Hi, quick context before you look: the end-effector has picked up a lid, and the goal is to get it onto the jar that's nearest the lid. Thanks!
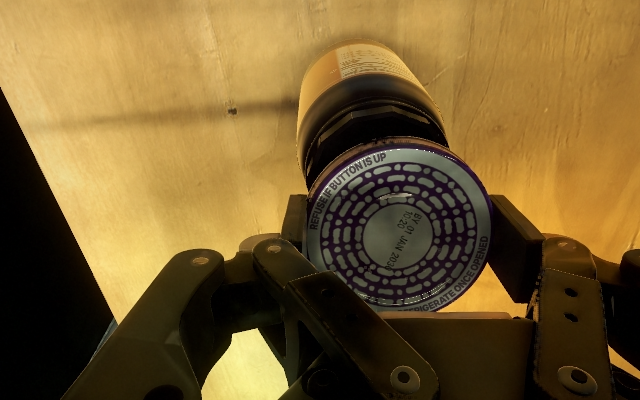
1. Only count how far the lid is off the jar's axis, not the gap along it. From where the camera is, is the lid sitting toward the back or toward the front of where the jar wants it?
back
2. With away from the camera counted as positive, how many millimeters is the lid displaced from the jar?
4.9 mm
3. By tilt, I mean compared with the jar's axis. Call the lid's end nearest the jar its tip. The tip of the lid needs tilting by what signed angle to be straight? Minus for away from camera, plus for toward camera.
+12°
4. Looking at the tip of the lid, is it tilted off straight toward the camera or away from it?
Away
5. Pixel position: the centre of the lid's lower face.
(394, 228)
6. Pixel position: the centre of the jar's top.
(380, 182)
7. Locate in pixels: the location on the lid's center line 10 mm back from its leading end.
(398, 239)
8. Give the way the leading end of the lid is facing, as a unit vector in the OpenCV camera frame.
[0.00, -0.31, 0.95]
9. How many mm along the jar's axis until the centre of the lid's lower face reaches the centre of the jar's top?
27.1 mm
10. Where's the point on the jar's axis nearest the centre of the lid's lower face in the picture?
(390, 217)
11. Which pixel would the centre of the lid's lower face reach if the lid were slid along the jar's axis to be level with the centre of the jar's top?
(383, 191)
